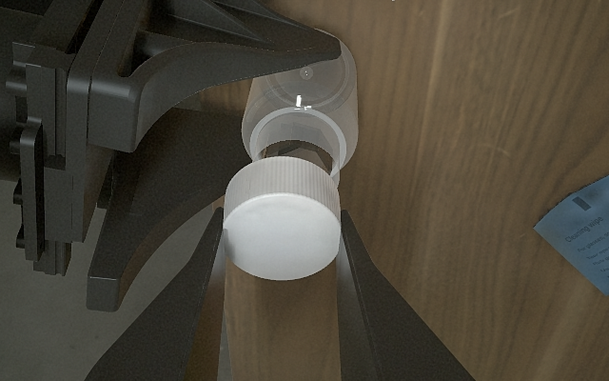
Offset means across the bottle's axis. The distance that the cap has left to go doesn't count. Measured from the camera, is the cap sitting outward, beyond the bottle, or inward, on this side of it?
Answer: Inward
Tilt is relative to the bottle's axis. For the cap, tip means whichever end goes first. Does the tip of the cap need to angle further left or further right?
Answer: Further right
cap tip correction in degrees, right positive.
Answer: 4
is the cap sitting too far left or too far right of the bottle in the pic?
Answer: too far left
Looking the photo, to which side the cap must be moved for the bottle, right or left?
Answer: Right
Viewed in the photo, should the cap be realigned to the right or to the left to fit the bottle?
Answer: Right
